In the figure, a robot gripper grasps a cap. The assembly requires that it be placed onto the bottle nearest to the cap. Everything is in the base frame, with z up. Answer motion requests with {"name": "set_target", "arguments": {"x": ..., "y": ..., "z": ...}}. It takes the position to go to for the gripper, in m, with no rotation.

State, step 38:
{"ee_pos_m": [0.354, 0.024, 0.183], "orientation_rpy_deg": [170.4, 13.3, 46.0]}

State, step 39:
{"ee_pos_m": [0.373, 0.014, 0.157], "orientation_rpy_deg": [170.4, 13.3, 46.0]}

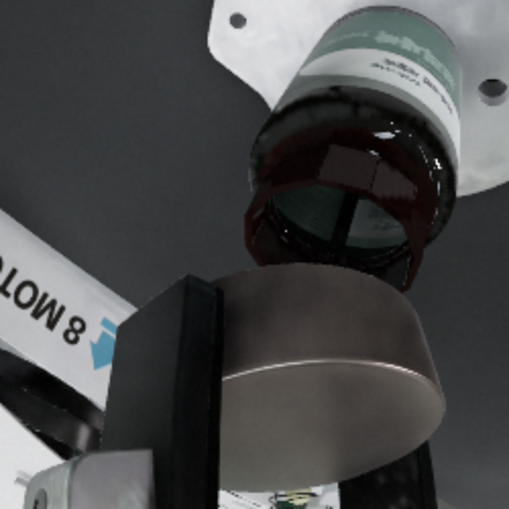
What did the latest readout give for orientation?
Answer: [170.4, 13.3, 46.0]
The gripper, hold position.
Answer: {"name": "set_target", "arguments": {"x": 0.373, "y": 0.014, "z": 0.157}}
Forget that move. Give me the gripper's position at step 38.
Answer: [0.354, 0.024, 0.183]
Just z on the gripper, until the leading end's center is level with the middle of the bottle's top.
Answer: {"name": "set_target", "arguments": {"x": 0.373, "y": 0.014, "z": 0.116}}
